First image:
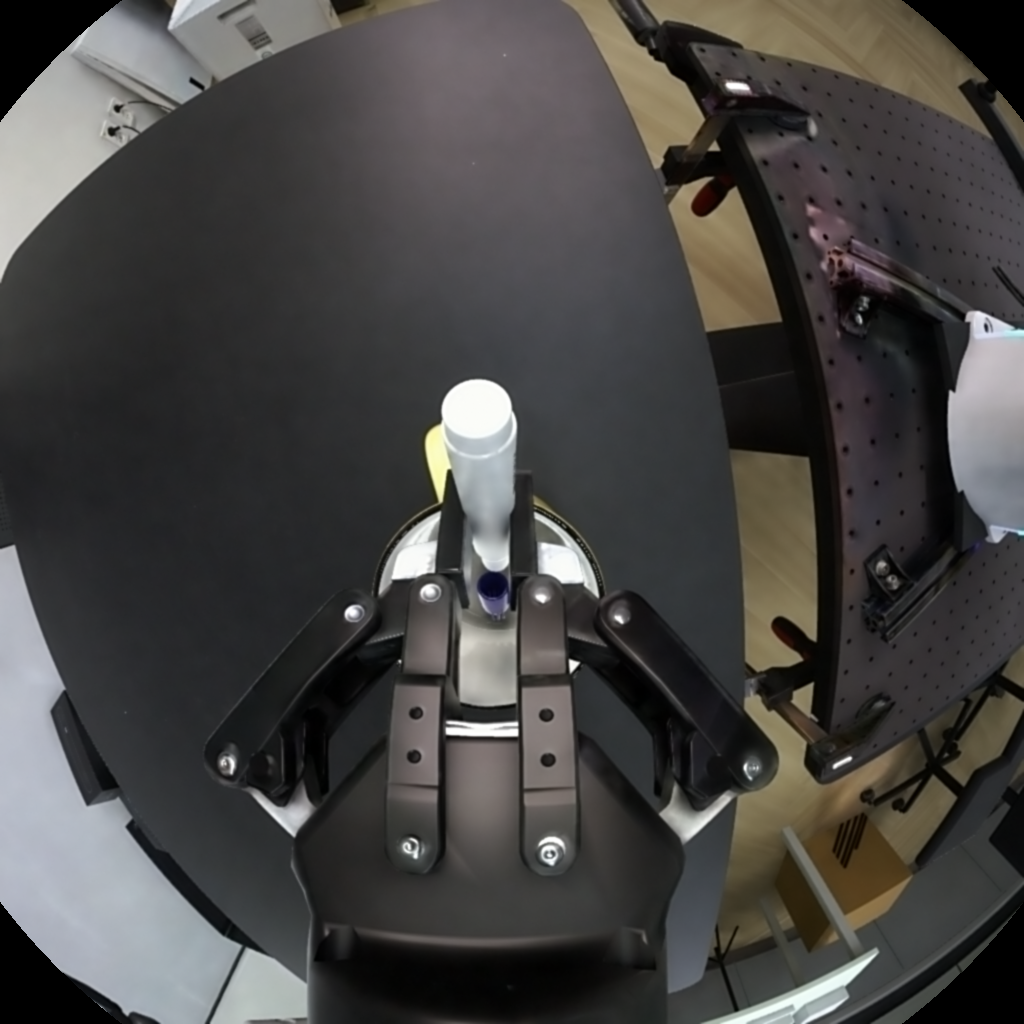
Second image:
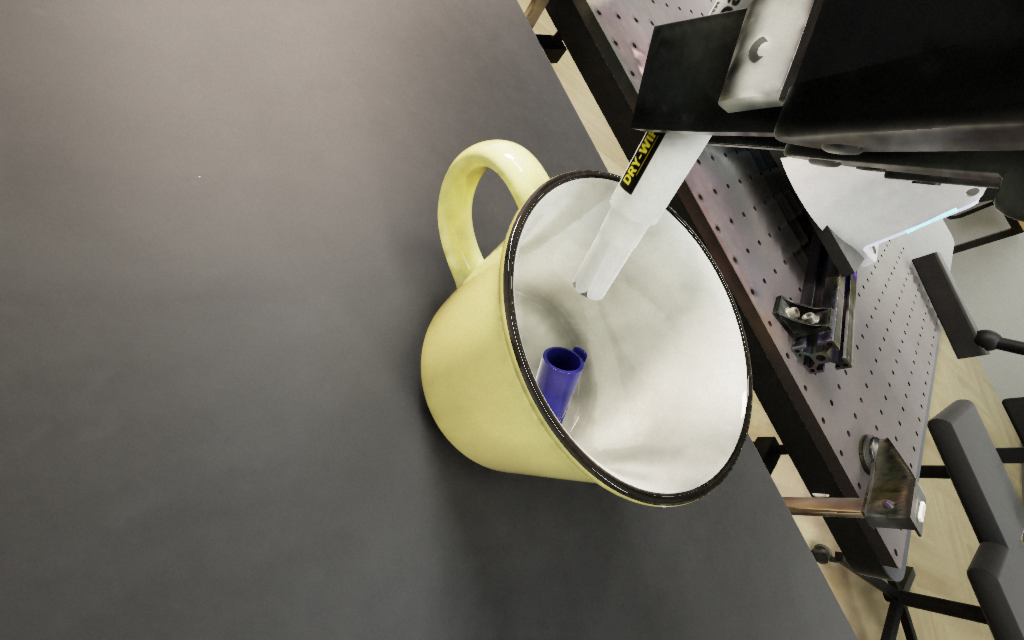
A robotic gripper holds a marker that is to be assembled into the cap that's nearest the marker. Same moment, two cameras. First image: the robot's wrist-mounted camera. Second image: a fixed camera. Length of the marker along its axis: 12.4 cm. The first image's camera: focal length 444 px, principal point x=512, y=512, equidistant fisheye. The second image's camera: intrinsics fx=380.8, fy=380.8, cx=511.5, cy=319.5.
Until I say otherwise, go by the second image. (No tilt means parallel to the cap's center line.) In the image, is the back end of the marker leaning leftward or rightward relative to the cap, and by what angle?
Rightward, 9.9°

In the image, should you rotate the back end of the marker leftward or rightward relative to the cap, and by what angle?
Leftward, 9.9°

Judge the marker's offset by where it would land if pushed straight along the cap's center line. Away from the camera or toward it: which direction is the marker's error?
Away from the camera.

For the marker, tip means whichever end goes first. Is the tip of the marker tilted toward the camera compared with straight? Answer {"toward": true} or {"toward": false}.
{"toward": false}

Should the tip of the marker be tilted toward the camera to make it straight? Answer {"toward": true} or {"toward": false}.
{"toward": true}
